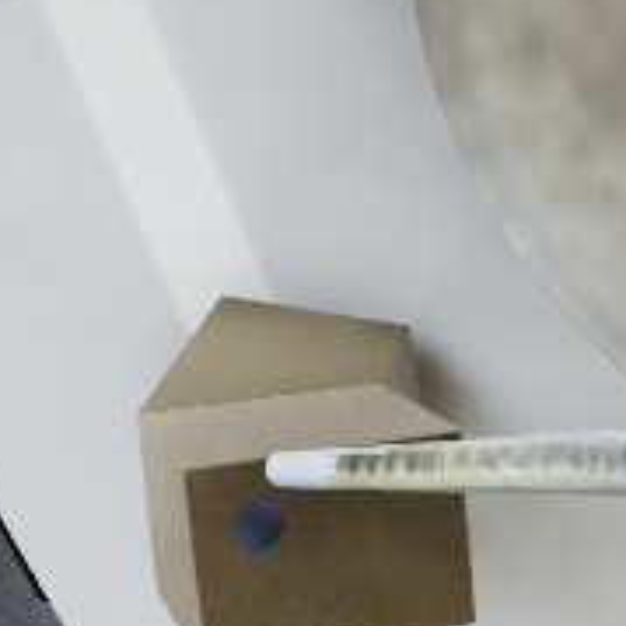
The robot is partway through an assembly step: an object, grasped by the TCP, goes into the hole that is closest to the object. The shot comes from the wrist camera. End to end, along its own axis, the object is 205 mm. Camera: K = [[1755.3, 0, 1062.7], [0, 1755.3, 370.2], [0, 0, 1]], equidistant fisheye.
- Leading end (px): (282, 469)
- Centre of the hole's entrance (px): (258, 526)
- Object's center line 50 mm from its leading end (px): (416, 467)
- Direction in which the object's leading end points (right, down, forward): [-0.66, 0.05, 0.75]
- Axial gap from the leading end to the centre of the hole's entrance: 3 mm
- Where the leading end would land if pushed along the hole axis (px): (276, 464)
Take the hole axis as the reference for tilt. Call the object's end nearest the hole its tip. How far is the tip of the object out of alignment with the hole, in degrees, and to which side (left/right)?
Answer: 4 degrees, left
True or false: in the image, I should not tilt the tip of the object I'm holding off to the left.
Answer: True
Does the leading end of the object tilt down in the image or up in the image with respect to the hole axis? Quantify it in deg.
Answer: Down, 12°
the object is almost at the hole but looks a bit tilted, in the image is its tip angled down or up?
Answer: its tip is angled down.
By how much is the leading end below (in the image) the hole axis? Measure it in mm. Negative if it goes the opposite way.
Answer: -8
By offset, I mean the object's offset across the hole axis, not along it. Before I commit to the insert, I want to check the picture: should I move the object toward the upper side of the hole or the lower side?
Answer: Move it toward the lower side in the picture.
